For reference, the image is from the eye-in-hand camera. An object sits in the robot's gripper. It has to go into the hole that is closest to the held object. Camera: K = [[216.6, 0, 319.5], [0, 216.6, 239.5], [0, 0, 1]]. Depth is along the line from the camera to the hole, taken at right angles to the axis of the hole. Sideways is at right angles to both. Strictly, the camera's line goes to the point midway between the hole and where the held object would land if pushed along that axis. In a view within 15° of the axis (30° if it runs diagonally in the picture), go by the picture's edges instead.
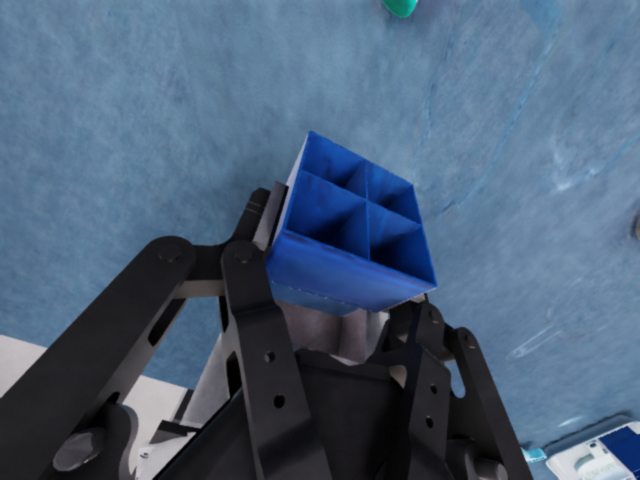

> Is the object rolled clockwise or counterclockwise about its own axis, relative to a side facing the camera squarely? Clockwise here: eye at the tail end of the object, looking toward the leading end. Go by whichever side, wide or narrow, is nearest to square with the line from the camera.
counterclockwise
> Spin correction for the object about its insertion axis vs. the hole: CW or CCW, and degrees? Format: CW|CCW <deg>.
CW 4
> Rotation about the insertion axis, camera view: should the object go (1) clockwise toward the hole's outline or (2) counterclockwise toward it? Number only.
1
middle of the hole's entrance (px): [322, 292]
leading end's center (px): [312, 261]
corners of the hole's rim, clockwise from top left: [287, 232], [368, 267], [364, 364], [252, 330]
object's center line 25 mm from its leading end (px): [330, 241]
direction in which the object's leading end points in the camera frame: [-0.43, 0.52, 0.74]
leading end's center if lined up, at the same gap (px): [324, 290]
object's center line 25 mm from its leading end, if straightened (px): [329, 240]
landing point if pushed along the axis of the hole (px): [310, 263]
